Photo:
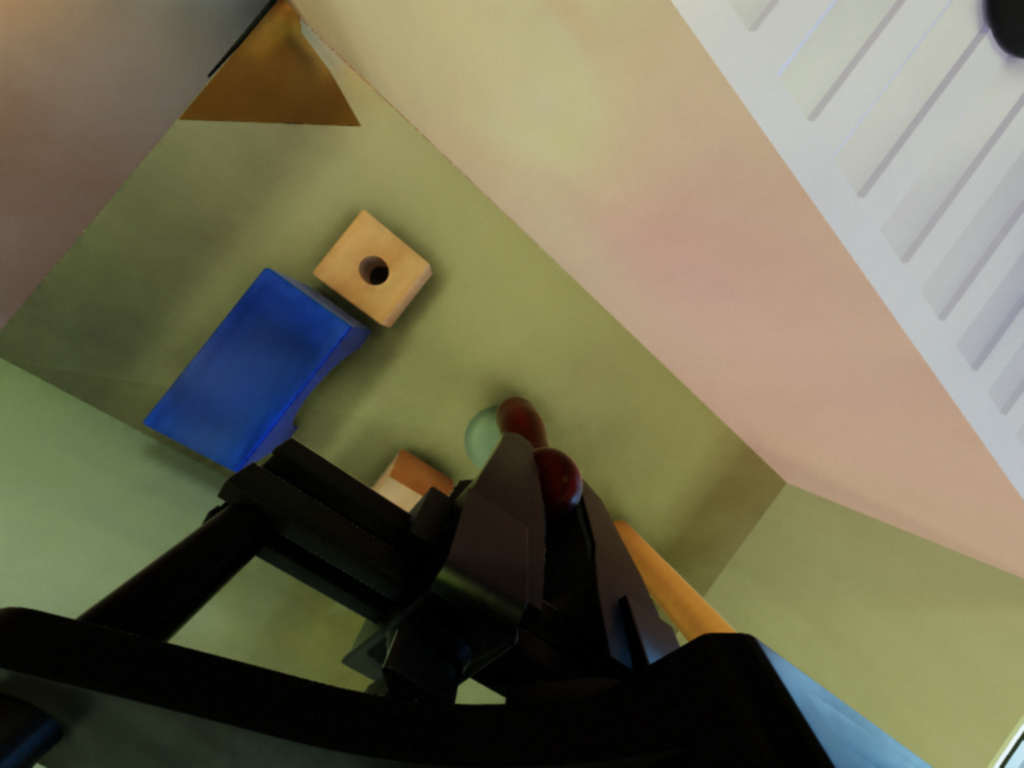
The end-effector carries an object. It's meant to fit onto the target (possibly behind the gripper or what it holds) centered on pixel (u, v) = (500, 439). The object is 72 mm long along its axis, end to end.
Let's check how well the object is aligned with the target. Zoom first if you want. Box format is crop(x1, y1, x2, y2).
crop(390, 260, 610, 480)
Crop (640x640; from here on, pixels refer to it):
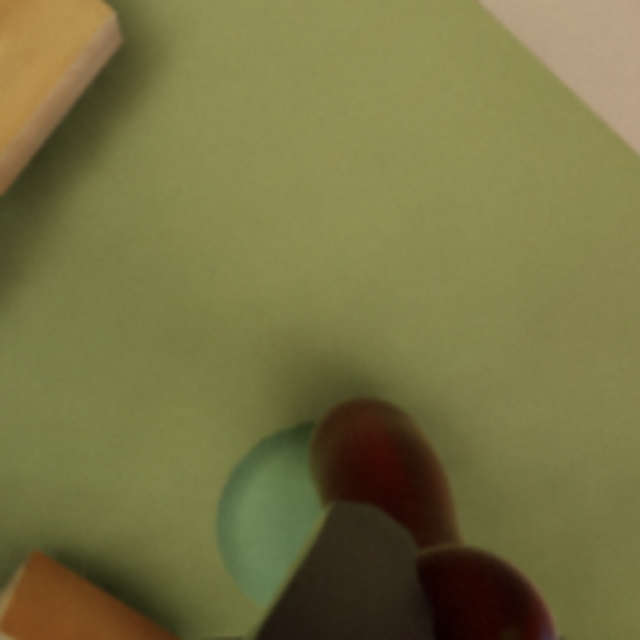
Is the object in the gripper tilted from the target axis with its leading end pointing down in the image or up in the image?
Up
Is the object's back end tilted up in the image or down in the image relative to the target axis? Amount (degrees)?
Down, 4°
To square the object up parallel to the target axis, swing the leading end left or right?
Left
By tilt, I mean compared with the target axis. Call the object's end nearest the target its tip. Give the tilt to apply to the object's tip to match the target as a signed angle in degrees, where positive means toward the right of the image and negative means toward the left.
-4°
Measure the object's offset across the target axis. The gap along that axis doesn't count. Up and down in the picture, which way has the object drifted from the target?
Up
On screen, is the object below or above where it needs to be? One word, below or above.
above
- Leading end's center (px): (361, 445)
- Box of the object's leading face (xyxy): [308, 393, 414, 496]
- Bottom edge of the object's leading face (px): (361, 496)
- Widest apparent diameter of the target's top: 207 px
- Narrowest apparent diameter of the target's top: 193 px
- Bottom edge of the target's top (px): (320, 620)
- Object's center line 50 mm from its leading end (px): (430, 583)
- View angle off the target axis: 20°
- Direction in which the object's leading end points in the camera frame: [-0.14, -0.20, 0.97]
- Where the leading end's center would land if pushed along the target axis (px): (357, 440)
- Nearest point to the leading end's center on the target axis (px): (323, 528)
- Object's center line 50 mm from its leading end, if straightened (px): (461, 548)
